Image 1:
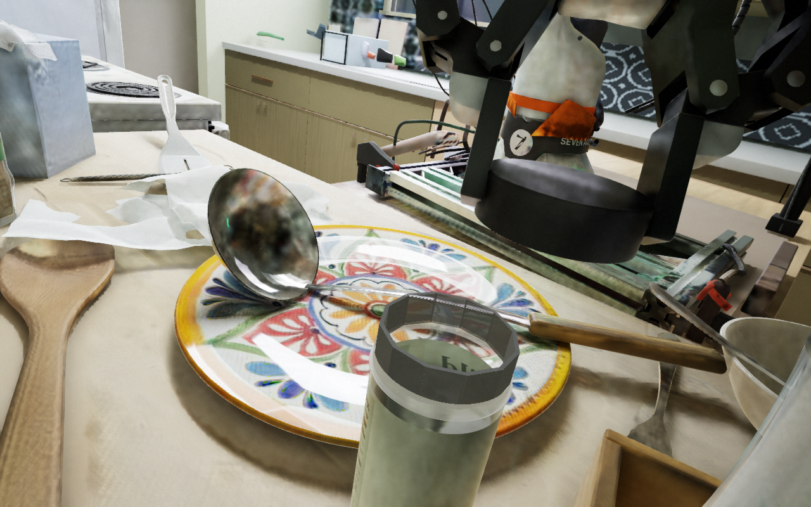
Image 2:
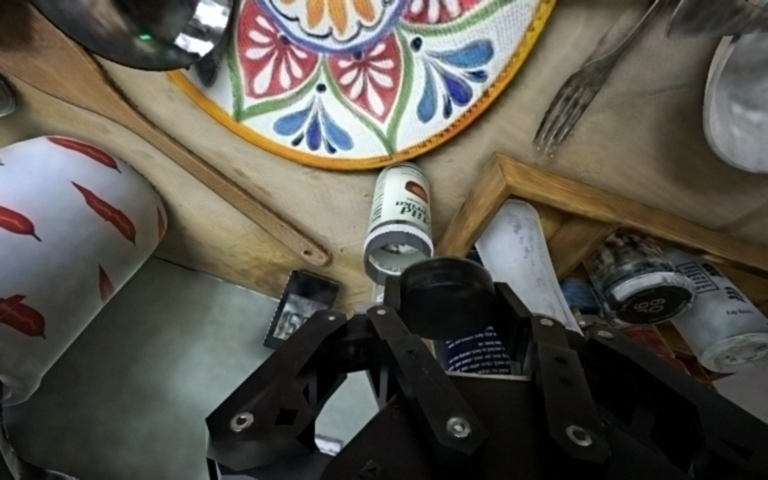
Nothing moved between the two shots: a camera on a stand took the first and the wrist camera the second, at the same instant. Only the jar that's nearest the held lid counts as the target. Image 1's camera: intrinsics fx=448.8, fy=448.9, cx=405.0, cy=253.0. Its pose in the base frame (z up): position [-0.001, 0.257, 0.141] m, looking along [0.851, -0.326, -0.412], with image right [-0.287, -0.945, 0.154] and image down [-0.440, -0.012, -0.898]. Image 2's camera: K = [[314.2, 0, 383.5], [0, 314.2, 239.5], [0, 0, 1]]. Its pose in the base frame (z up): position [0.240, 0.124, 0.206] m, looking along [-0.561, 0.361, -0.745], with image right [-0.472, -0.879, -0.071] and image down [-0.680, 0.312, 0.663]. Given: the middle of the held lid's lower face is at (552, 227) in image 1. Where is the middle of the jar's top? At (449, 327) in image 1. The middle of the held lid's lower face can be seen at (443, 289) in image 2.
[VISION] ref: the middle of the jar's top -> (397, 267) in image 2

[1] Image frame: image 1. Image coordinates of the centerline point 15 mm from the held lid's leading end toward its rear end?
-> (566, 183)

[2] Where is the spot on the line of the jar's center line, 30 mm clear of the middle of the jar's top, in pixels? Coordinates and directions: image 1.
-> (469, 242)

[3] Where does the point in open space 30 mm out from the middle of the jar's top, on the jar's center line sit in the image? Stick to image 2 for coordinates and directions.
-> (395, 304)

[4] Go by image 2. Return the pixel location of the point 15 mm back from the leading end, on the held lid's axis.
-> (445, 312)

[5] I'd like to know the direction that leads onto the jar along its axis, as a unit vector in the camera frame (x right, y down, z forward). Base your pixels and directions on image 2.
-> [0.07, -0.66, 0.74]

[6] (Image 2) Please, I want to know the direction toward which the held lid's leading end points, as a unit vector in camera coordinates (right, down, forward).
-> [0.06, -0.66, 0.75]

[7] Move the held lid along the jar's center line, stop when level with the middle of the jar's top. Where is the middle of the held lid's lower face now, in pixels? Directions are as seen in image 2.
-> (439, 246)

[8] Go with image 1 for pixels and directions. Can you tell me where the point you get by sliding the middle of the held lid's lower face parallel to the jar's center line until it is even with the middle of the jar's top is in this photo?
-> (525, 314)

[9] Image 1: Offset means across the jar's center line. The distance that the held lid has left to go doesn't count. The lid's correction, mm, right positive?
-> -23 mm

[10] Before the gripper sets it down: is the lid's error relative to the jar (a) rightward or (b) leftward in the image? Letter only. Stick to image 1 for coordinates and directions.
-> a

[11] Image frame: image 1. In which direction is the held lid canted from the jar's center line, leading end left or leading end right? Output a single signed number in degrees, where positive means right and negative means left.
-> -1

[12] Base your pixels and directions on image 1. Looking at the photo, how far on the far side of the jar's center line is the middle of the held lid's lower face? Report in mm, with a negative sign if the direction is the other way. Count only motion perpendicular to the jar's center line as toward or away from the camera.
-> 23

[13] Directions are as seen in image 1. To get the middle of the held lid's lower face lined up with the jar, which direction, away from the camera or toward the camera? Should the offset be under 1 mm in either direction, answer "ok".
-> toward
